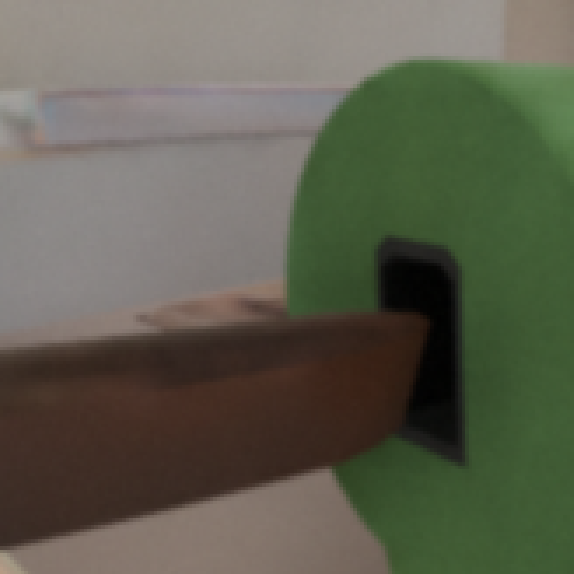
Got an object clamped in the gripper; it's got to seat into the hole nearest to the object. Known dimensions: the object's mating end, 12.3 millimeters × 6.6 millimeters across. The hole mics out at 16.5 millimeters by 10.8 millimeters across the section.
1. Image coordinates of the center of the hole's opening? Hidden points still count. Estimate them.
[418, 347]
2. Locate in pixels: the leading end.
[417, 370]
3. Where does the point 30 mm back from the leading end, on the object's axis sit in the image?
[78, 434]
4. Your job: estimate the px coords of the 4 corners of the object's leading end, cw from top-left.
[428, 306], [438, 316], [407, 430], [398, 419]
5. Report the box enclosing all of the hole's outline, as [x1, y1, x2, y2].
[382, 253, 458, 443]
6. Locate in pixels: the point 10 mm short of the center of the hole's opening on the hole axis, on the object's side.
[325, 368]
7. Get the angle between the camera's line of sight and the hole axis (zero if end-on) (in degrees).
55 deg
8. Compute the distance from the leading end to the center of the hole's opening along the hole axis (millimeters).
3 mm
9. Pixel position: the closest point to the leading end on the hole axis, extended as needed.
[389, 354]
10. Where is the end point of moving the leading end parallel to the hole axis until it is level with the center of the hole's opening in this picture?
[446, 363]
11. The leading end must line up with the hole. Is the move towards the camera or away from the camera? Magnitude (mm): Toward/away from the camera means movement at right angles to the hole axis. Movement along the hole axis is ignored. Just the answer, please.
away, 4 mm
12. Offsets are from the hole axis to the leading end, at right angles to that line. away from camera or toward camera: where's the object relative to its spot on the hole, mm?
toward camera, 4 mm
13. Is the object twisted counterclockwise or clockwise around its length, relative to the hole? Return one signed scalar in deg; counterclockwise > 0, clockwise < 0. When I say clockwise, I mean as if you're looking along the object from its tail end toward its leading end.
-23
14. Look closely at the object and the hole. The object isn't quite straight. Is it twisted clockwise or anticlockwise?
clockwise
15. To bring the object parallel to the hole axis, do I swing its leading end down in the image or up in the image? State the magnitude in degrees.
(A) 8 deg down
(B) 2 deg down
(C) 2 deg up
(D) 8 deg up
C
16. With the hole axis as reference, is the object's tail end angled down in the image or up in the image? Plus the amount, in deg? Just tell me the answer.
up, 2 deg
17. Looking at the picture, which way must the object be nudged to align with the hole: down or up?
Up
